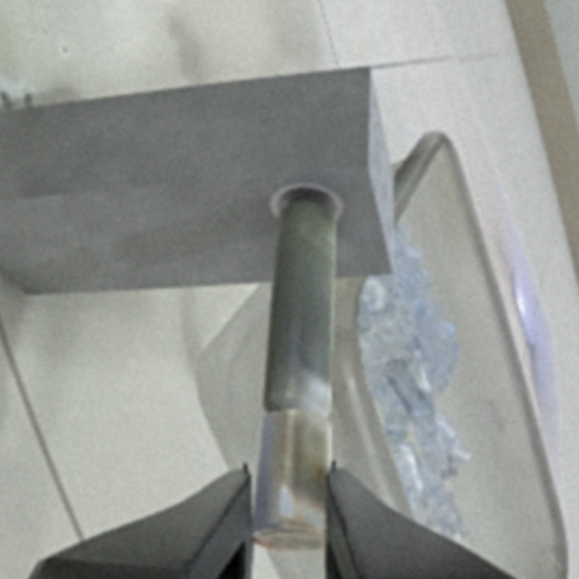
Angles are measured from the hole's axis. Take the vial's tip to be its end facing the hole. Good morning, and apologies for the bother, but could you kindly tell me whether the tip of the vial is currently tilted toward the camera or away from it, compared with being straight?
Away
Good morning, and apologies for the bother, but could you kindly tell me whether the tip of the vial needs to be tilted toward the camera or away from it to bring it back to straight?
Toward
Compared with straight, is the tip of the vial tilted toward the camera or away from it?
The tip is tilted 2° away from the camera.
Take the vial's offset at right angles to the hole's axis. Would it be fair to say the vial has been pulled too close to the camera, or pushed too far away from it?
pulled
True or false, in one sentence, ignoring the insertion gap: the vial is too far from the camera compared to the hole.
False, it is not too far from the camera.
